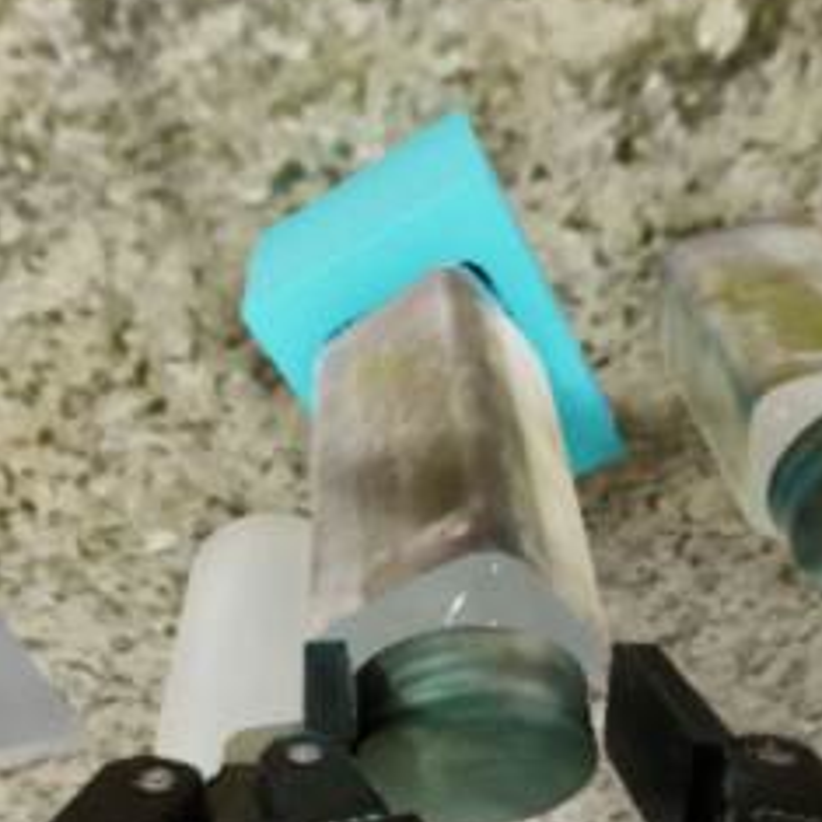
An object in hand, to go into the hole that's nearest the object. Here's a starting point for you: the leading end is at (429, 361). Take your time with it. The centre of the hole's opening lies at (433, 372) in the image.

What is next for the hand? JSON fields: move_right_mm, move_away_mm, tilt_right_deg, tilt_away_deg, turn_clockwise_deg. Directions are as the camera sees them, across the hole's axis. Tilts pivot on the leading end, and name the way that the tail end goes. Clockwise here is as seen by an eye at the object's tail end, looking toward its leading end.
{"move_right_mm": 0.5, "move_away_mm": 6.2, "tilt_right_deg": 0, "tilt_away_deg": -9, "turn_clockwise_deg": 7}
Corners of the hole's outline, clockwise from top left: (305, 345), (475, 246), (556, 398), (397, 477)
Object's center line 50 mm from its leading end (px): (449, 500)
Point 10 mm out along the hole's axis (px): (435, 391)
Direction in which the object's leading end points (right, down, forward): [-0.01, -0.74, 0.67]
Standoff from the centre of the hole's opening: 5.8 mm
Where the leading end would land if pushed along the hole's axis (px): (428, 351)
